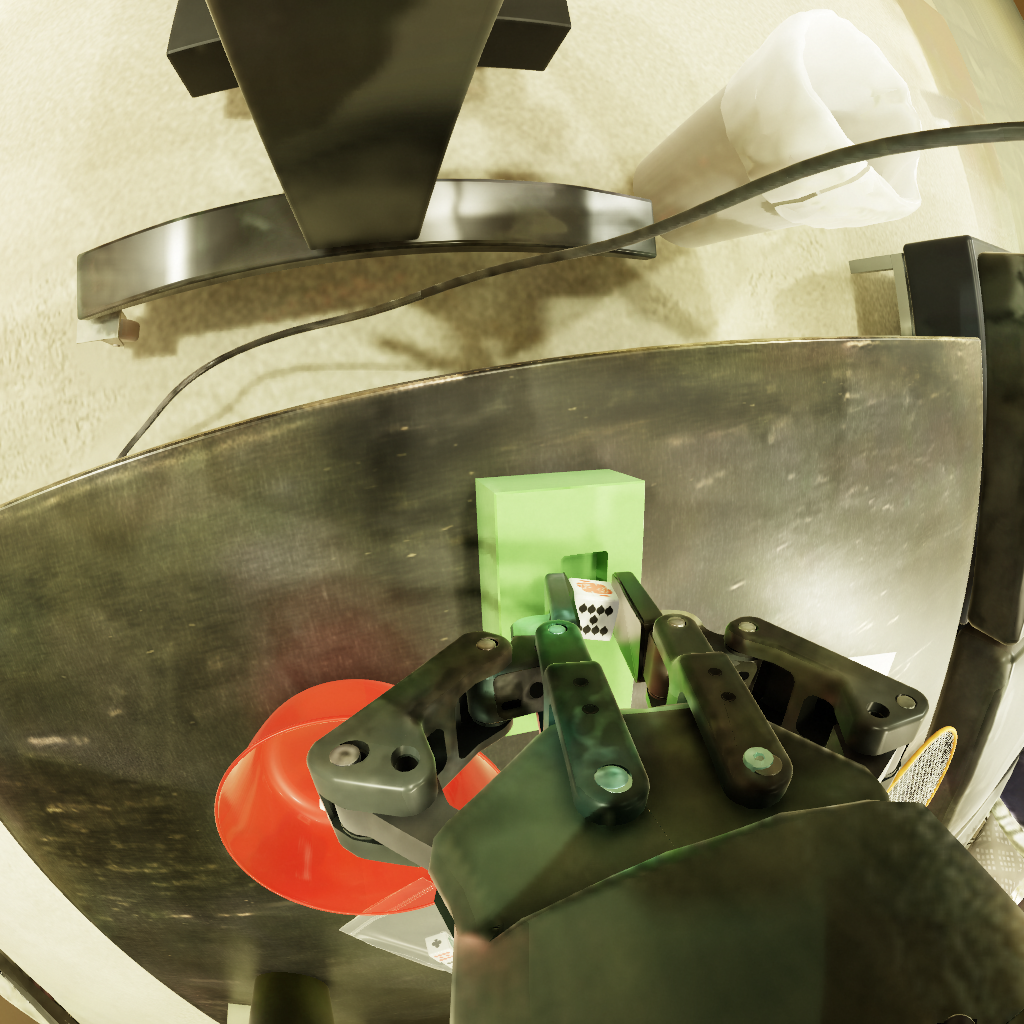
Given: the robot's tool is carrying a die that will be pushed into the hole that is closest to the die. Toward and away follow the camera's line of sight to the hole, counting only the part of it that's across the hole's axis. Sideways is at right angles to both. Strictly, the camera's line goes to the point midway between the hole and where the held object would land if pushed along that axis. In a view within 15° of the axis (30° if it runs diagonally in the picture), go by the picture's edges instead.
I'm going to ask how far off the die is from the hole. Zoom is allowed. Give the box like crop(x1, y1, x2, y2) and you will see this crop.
crop(520, 520, 660, 660)
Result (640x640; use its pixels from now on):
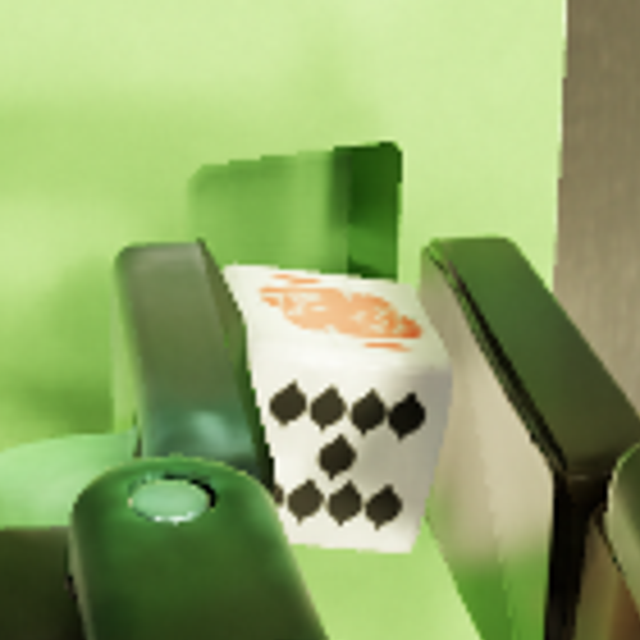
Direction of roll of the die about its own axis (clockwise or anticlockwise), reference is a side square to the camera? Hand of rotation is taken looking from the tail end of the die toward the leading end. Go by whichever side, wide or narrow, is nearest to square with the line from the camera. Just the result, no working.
Clockwise
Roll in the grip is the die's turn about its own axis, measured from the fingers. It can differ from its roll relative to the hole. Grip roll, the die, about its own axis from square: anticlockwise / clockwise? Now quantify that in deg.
Clockwise, 8 degrees
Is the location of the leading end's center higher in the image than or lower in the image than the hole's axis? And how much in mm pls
Lower, 6 mm
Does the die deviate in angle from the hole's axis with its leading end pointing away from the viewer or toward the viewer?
Away
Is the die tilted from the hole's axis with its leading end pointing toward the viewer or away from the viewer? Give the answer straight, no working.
Away
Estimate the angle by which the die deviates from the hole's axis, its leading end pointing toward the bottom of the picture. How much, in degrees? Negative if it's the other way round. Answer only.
-12
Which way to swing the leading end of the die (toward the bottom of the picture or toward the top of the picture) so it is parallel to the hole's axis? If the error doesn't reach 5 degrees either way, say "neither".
Down
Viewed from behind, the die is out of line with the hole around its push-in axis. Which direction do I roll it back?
Counterclockwise
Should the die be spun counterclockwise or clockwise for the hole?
Counterclockwise
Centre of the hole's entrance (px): (295, 262)
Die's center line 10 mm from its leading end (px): (320, 419)
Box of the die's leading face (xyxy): [180, 256, 418, 459]
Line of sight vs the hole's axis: 32 degrees
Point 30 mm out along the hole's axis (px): (470, 409)
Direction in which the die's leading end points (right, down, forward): [-0.03, -0.27, 0.96]
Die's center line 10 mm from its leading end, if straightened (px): (352, 410)
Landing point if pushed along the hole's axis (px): (271, 335)
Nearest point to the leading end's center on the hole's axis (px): (323, 286)
